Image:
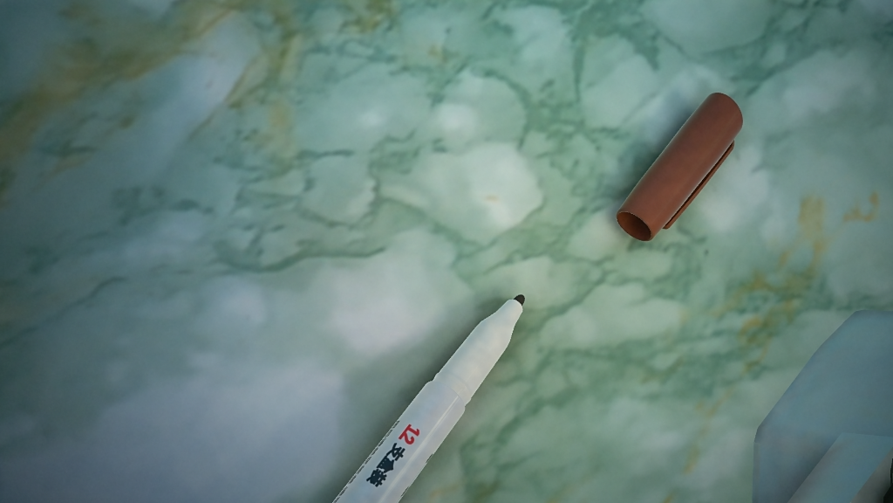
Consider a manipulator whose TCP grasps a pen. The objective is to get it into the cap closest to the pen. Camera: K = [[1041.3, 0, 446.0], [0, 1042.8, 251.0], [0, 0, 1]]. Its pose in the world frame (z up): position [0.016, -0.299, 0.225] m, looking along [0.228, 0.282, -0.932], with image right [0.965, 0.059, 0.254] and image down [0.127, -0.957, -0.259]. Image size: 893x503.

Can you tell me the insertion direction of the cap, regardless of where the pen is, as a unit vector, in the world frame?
[0.59, 0.81, 0.01]
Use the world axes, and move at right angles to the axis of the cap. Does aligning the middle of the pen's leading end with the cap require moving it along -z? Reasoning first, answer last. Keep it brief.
Move right ≈ 9.9 mm, along [0.80, -0.58, 0.13]
Move to the far side ≈ 0.0 mm, along [0.11, -0.07, -0.99]
z: 9.9 × 0.13 + 0.0 × -0.99 = 1.3 mm
Final answer: no
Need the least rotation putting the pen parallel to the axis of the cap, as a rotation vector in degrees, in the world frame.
[10, -7, 0]
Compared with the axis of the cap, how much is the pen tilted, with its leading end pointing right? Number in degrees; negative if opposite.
-2
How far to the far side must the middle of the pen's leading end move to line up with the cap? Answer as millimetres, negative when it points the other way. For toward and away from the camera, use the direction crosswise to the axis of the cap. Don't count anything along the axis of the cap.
0.0
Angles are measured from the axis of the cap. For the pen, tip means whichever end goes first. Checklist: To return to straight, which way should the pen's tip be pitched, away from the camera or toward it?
The tip should be pitched 13° toward the camera.
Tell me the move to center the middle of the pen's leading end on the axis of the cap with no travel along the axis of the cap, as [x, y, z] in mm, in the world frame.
[8.0, -5.8, 1.3]
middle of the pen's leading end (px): (523, 295)
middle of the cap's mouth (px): (634, 226)
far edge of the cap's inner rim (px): (628, 233)
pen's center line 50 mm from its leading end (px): (399, 458)
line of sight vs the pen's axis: 56 degrees
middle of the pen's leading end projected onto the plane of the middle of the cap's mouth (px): (601, 200)
